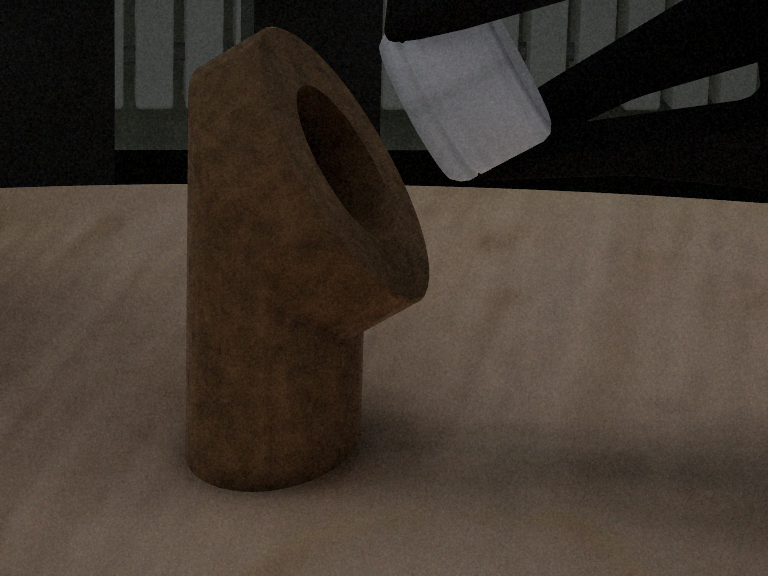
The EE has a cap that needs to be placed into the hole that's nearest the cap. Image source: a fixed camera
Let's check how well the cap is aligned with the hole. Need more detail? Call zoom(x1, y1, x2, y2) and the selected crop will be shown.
zoom(180, 0, 640, 460)
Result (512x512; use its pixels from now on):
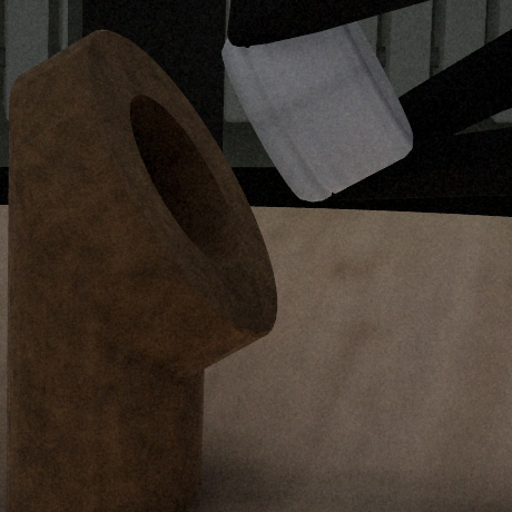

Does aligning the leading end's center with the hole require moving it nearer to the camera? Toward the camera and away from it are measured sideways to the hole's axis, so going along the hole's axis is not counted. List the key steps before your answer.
Leading end at (262, 125), hole at (185, 180)
Gap along the axis ≈ 19.8 mm
Pushed straight in, it lands at (166, 179)
Its miss has a component of 16.0 px nearer to the camera
Scale that way ≈ 1.65 px/mm
Offset = 16.0 / 1.65 = 9.7 mm
So: no

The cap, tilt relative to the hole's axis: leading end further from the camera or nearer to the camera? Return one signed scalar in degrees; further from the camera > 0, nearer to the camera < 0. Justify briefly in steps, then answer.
Leading end at (262, 125)
20 mm back along its center line: (365, 69)
If it were straight, that would be at (361, 68)
The difference has a component of 3.9 px further from the camera
At about 1.32 px/mm, that's 3.9 / 1.32 = 3.0 mm
Its tail end leans asin(3.0 / 20) = 9° that way, so its leading end points nearer to the camera
So: -9

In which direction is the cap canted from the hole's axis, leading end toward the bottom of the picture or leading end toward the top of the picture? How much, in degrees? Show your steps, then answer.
Leading end at (262, 125)
20 mm back along its center line: (365, 69)
If it were straight, that would be at (361, 68)
The difference has a component of 2.9 px toward the bottom of the picture
At about 5.9 px/mm, that's 2.9 / 5.9 = 0.5 mm
Its tail end leans asin(0.5 / 20) = 1° that way, so its leading end points toward the top of the picture
So: up, 1°

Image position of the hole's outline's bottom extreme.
(233, 266)

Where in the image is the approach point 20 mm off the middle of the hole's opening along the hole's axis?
(280, 126)

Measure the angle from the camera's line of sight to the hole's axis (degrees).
73°

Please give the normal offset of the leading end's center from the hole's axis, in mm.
9.8 mm
